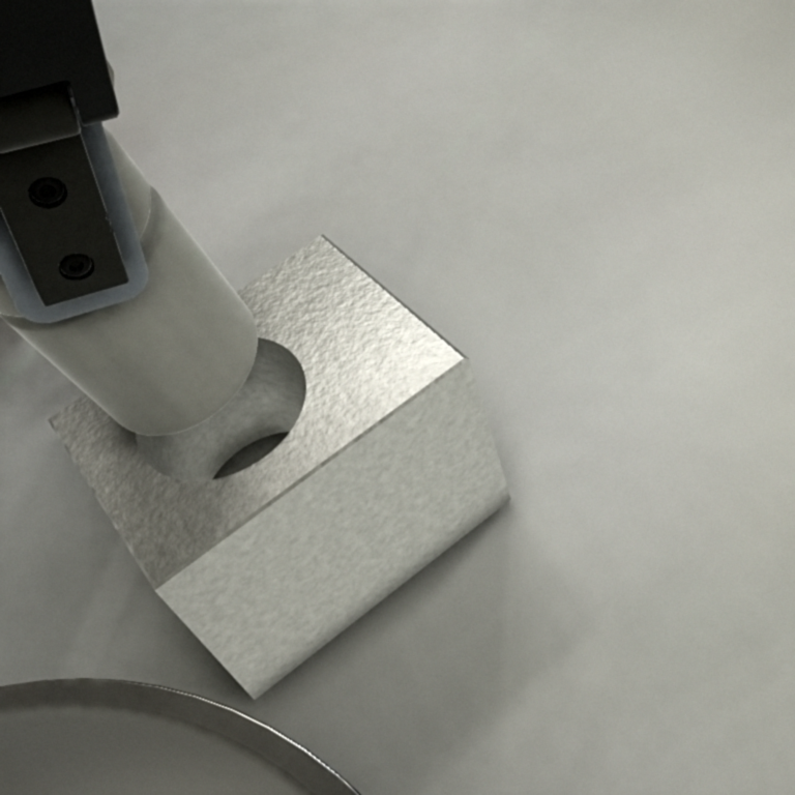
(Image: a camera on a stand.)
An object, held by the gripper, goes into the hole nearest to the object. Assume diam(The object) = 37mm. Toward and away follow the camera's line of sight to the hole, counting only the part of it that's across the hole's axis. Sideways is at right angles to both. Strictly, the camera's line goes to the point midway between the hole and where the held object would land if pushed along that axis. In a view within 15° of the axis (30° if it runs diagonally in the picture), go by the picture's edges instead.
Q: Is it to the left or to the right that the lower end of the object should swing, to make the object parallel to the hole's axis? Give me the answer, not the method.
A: Left
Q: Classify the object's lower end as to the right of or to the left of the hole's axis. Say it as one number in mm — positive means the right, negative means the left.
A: -1.8
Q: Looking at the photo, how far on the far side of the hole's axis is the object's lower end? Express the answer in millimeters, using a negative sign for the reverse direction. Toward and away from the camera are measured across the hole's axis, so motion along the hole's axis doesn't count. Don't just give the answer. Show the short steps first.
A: Lower end at (186, 367), hole at (220, 405)
Gap along the axis ≈ 4.1 mm
Pushed straight in, it lands at (193, 378)
Its miss has a component of 36.1 px further from the camera
Scale that way ≈ 3.21 px/mm
Offset = 36.1 / 3.21 = 11.2 mm
Final answer: 11.2
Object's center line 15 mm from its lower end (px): (148, 326)
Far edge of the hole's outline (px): (187, 354)
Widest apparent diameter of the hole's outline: 183 px
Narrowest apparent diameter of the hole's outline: 128 px
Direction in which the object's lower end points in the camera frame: [0.36, 0.53, 0.77]
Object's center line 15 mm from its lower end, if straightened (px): (157, 321)
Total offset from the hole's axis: 11.4 mm
